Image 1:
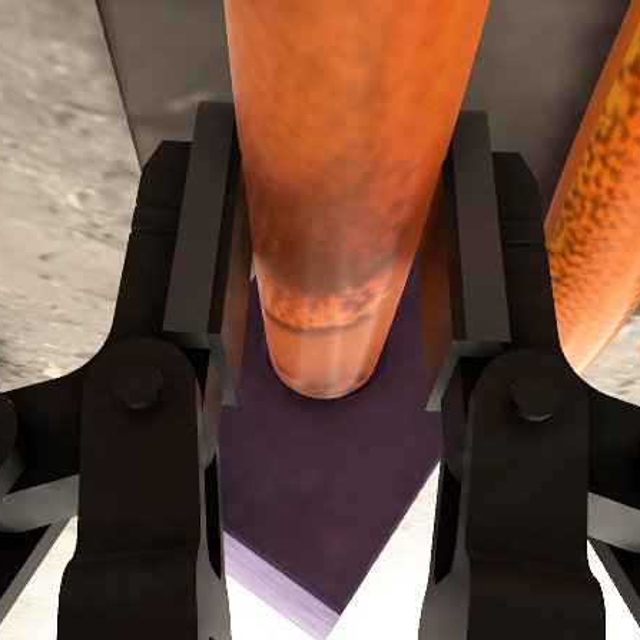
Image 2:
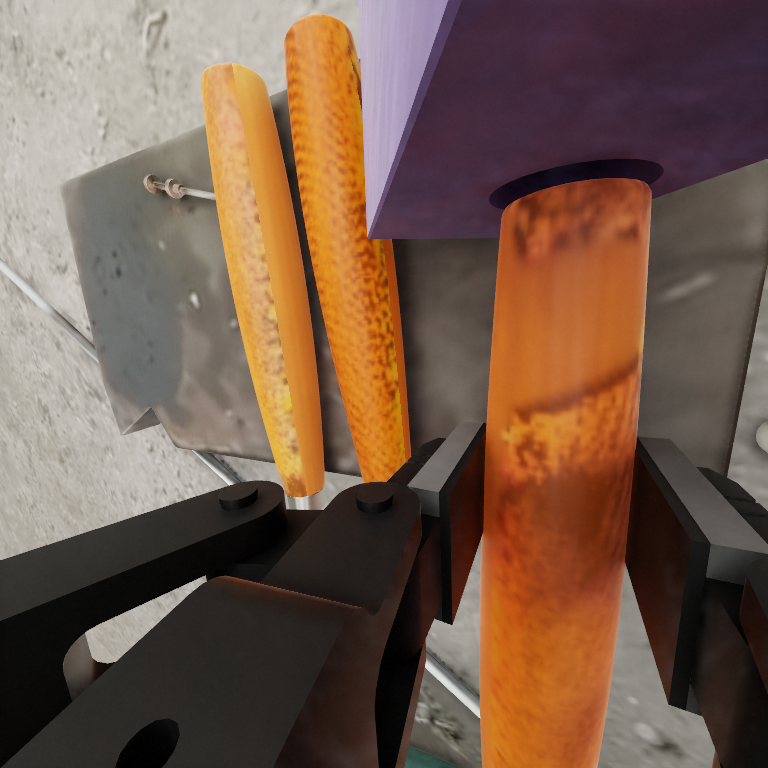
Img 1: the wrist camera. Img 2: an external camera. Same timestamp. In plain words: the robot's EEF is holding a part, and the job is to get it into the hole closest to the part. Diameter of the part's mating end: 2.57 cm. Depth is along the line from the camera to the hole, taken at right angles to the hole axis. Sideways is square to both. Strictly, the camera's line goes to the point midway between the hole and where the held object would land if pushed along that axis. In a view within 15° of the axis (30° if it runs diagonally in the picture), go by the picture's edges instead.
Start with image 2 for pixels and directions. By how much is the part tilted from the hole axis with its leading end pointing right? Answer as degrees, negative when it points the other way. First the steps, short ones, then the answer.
Leading end at [570, 198]
50 mm back along its center line: [552, 464]
If it were straight, that would be at [547, 463]
The difference has a component of 4.9 px right
At about 5.46 px/mm, that's 4.9 / 5.46 = 0.9 mm
Its back end leans asin(0.9 / 50) = 1° that way, so its leading end points left
Answer: -1
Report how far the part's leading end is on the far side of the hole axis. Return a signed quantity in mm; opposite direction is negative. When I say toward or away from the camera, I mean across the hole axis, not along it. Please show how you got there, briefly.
Image 2: leading end at [570, 198], hole at [567, 190]
Image 1: leading end at [323, 351], hole at [326, 340]
Let g be the gap along the axis, d the offset away from image 2's camera, and s the offset to the right in image 2
s ≈ 0.7 mm
In image 2 it looks 1.3 mm out along the axis: 0.97 g + 0.25 d = 1.3
In image 1 it looks -2.5 mm out along the axis: 0.46 g + 0.88 d - 0.09 s = -2.5
Solving: g = 2.4 mm, d = -4.0 mm
Answer: -4.0
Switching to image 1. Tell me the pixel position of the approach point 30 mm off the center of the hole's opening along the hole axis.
[336, 262]
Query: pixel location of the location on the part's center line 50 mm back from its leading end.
[336, 202]
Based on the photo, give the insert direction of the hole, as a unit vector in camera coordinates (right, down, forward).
[-0.06, 0.46, 0.89]
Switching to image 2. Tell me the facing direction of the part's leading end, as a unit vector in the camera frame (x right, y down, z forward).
[-0.04, -0.98, -0.21]
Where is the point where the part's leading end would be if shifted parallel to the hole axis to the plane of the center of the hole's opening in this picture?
[571, 183]
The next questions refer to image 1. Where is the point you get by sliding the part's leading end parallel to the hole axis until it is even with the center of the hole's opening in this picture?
[322, 356]
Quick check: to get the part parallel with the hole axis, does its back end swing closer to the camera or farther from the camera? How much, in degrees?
0°
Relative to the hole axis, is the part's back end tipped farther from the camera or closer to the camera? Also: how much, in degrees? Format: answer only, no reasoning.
0°
